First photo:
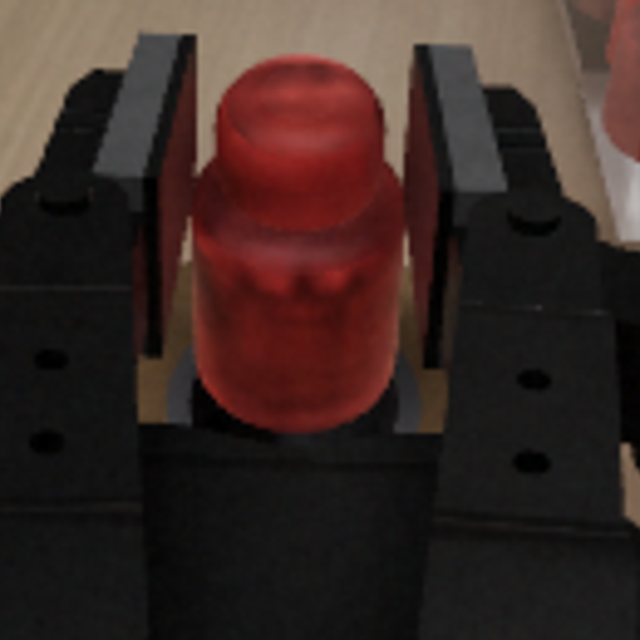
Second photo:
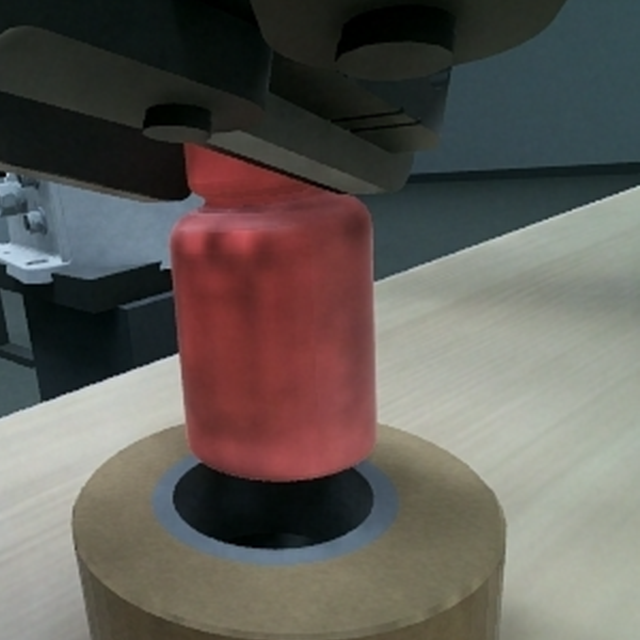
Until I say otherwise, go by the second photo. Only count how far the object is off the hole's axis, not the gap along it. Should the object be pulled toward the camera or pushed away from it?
pulled
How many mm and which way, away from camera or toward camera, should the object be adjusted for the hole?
3 mm toward the camera.
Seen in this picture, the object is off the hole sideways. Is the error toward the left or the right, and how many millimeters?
Toward the right, 2 mm
